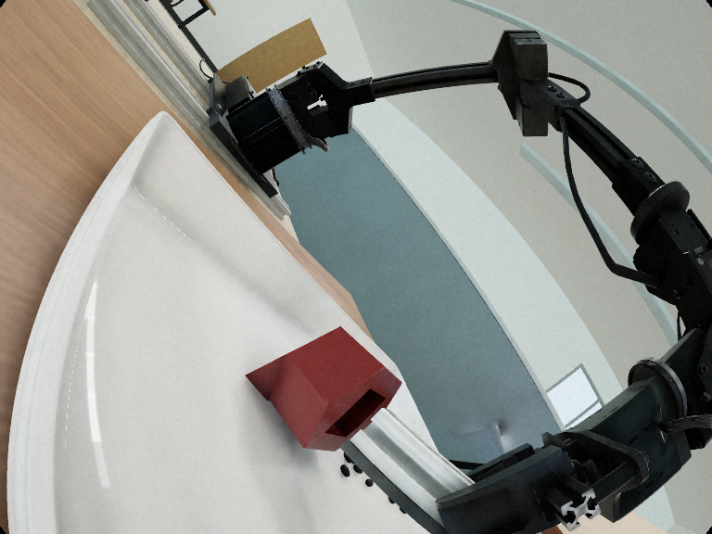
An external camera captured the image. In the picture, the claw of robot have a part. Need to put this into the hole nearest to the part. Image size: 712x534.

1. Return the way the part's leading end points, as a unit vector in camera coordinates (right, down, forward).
[-0.67, -0.51, 0.54]

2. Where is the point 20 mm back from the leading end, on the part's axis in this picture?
(398, 457)

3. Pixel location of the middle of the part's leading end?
(366, 427)

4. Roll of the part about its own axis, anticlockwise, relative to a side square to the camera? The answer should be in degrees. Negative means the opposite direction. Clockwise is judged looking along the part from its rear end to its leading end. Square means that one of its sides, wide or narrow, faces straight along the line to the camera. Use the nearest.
11.8

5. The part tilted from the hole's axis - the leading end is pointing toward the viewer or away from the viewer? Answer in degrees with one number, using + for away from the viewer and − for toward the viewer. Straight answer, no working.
-7.8

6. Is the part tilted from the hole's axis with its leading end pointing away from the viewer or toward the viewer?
Toward

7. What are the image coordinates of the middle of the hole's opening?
(357, 415)

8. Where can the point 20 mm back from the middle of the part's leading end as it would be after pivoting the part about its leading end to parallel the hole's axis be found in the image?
(396, 457)

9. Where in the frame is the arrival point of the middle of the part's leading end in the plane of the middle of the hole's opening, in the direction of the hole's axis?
(354, 415)

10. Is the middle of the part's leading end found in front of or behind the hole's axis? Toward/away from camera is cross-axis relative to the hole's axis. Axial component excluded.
In front

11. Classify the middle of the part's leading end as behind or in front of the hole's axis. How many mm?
2.2 mm in front
